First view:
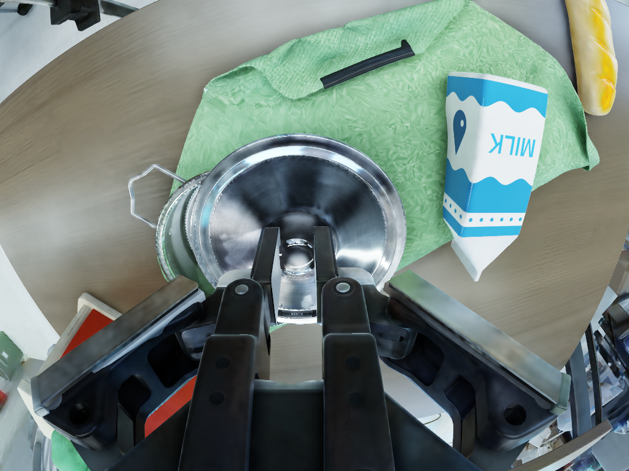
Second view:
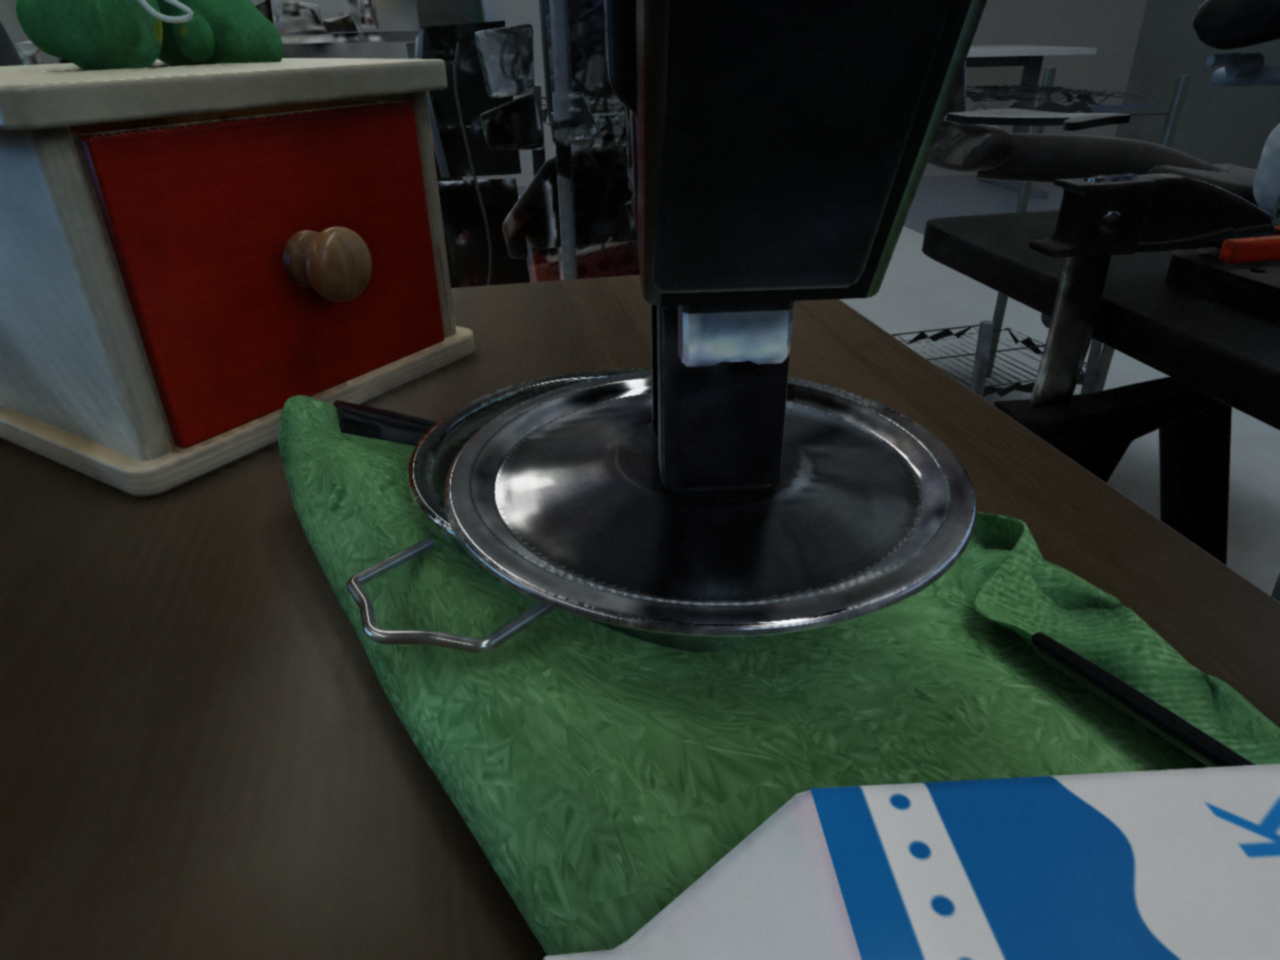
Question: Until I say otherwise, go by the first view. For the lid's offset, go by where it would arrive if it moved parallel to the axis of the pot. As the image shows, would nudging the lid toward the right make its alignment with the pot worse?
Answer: Yes

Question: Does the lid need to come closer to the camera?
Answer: No.
